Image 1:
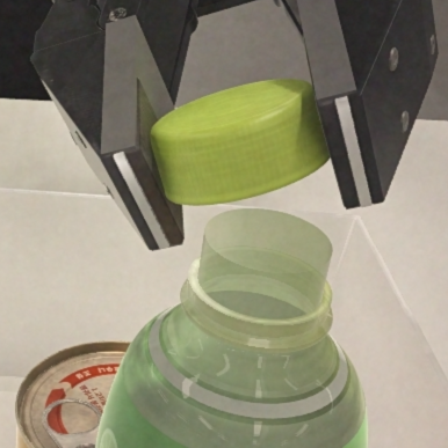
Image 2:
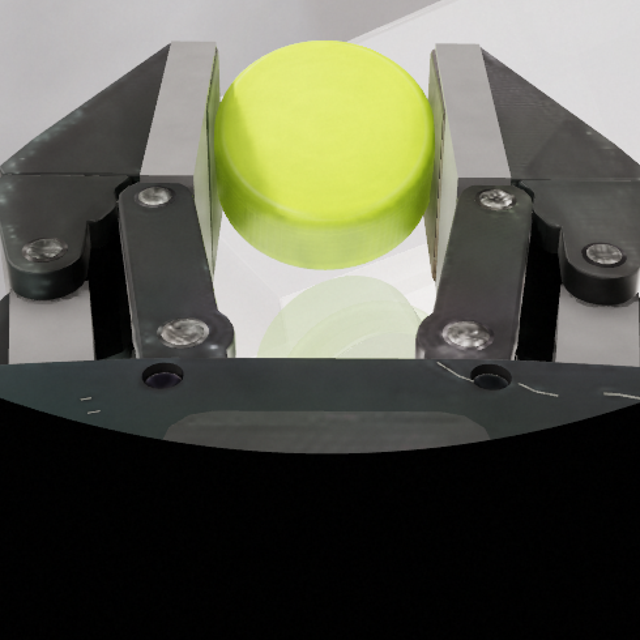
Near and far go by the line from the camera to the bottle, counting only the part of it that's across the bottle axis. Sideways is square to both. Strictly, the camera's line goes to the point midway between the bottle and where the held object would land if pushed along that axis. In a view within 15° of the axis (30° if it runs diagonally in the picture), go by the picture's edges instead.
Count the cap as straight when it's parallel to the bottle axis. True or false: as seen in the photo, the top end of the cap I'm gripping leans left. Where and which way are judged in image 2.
False
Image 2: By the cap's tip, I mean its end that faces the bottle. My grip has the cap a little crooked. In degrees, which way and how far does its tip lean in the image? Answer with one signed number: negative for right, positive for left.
16°
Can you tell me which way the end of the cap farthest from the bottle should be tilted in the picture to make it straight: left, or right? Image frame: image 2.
Left
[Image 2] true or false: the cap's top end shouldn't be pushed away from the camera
false
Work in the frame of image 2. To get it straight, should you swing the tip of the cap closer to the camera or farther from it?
closer
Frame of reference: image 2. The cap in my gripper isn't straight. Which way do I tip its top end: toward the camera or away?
Away from the camera.
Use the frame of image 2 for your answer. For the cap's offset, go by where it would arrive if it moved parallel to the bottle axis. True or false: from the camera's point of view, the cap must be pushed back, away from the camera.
False
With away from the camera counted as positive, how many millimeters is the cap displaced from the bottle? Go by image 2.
9.4 mm
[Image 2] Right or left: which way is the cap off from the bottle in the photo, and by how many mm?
Right, 13.4 mm
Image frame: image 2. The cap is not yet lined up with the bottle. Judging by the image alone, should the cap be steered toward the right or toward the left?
Toward the left
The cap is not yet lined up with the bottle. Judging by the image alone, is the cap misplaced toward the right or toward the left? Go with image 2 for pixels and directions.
Toward the right
